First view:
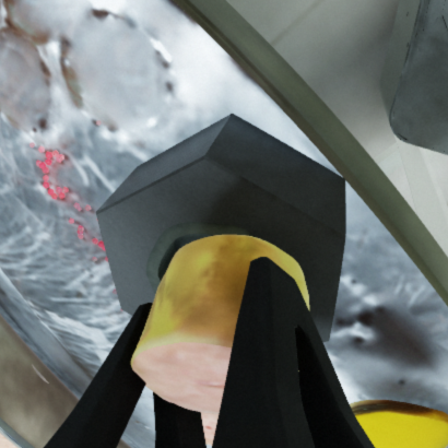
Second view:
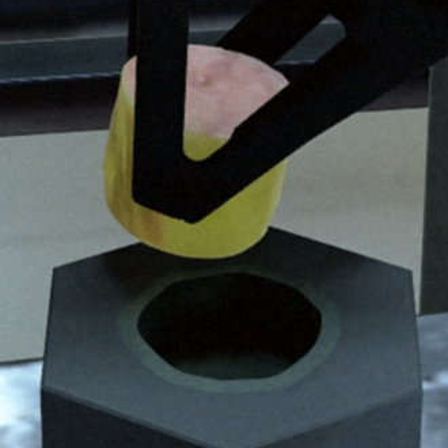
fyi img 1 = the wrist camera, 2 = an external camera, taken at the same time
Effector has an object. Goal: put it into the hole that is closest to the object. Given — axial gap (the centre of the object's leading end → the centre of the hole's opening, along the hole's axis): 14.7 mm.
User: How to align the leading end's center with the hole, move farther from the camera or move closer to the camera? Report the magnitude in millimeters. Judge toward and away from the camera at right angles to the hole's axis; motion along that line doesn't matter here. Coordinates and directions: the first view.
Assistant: 20.1 mm farther
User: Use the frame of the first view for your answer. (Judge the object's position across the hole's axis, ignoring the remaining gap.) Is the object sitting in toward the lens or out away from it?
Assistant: in
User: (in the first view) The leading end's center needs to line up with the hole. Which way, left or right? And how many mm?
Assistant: 5.0 mm left
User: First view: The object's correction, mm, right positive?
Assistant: -5.0 mm
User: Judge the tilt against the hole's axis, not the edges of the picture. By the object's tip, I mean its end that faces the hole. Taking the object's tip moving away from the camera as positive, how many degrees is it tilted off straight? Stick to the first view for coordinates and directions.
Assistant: -6°
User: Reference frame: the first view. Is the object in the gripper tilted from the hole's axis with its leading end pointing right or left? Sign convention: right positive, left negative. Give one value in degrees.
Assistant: -8
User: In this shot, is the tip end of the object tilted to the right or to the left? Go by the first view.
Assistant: It's tilted to the left.
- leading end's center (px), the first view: (236, 276)
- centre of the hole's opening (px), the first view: (215, 283)
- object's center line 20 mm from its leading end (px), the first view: (225, 341)
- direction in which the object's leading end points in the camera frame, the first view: [0.20, -0.57, 0.80]
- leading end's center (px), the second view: (186, 218)
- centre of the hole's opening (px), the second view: (231, 325)
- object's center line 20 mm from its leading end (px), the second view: (202, 137)
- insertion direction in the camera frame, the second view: [0.00, 0.85, 0.52]
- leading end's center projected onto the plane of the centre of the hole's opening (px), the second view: (186, 277)
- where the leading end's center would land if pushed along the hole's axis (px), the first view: (247, 243)
